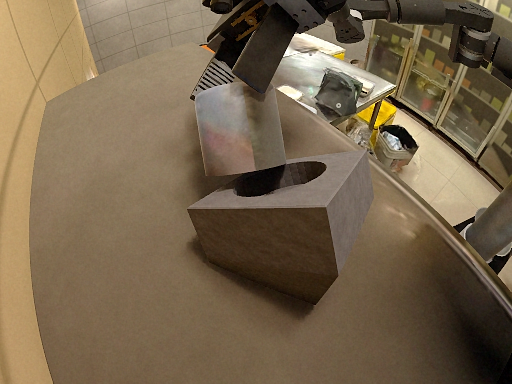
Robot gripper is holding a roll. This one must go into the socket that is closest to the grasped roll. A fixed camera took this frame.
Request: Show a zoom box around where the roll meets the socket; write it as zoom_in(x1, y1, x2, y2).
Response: zoom_in(180, 40, 420, 280)
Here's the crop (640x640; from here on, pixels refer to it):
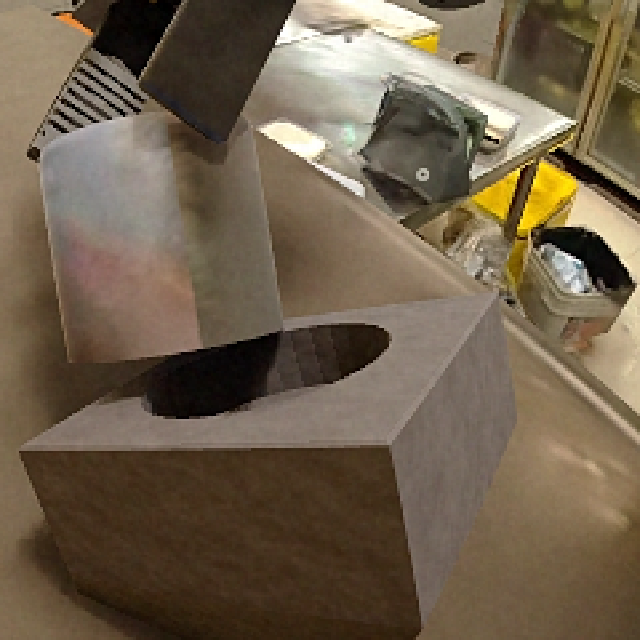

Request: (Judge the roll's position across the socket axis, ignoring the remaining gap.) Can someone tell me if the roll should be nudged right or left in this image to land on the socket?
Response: It should be nudged right.

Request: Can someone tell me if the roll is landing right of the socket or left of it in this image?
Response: It's landing left of it.

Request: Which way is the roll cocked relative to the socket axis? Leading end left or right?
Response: Left

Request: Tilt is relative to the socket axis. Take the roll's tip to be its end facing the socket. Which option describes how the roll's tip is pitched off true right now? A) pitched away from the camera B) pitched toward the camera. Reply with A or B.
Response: B

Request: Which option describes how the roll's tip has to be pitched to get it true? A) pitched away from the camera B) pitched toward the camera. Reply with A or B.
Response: A

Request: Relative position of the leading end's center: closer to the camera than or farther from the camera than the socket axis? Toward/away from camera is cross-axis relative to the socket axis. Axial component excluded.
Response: Farther
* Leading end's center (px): [176, 342]
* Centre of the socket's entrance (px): [264, 364]
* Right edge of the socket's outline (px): [385, 329]
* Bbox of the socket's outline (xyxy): [142, 323, 391, 418]
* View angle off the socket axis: 75°
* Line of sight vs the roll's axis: 85°
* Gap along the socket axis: 5.2 mm
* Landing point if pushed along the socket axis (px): [182, 360]
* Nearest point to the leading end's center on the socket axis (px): [258, 342]
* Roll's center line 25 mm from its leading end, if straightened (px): [147, 249]
